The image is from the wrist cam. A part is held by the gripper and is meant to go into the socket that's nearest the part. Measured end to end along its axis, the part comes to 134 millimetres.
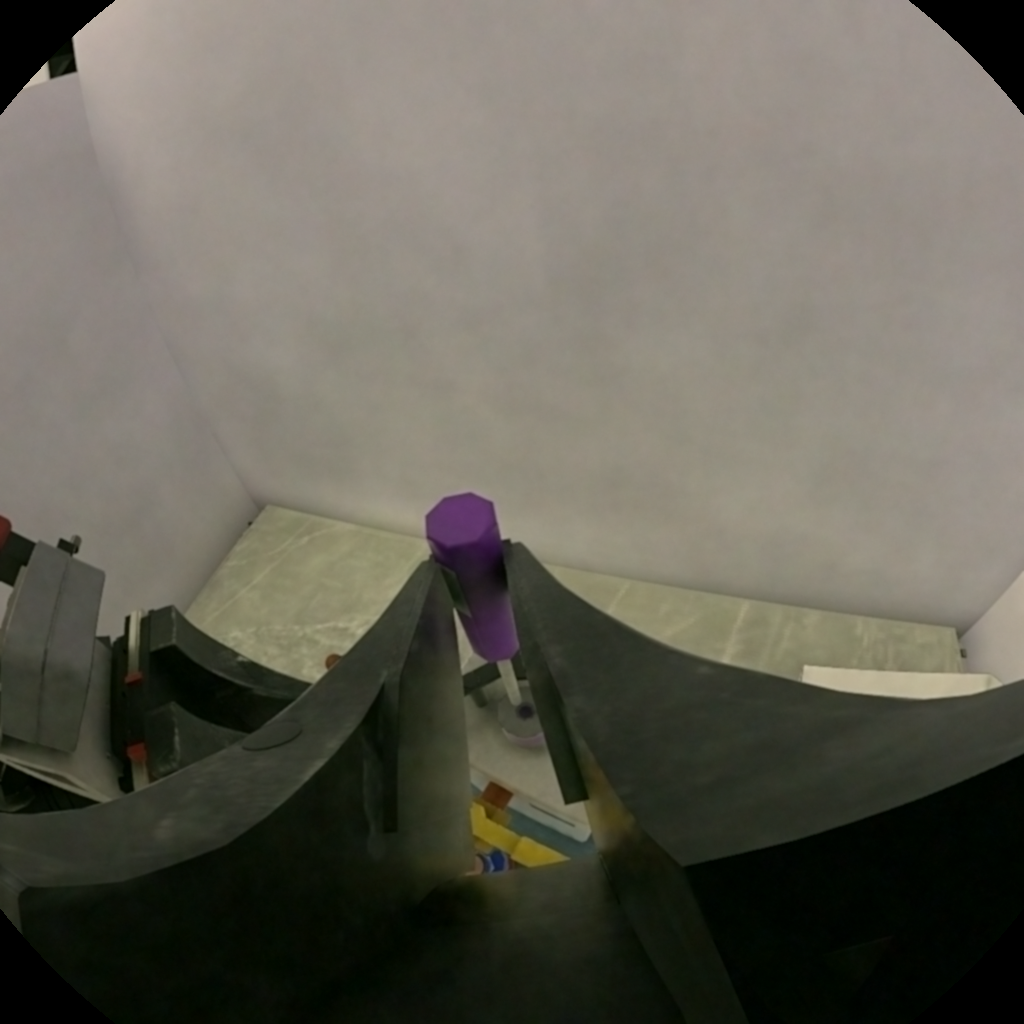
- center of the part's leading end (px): (516, 703)
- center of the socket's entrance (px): (525, 711)
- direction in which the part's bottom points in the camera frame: [0.11, 0.67, 0.73]
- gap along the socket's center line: 8 mm
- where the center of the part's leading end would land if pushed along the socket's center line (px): (519, 708)
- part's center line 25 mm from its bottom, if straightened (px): (510, 683)

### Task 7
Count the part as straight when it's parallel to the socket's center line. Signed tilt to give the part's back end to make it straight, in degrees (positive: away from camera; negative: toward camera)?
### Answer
+3°

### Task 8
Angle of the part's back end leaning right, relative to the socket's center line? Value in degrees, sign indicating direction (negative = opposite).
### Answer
0

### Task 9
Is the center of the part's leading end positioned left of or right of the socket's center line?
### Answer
left

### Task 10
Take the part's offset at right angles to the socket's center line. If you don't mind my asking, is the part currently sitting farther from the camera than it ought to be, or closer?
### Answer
farther
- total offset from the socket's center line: 3 mm
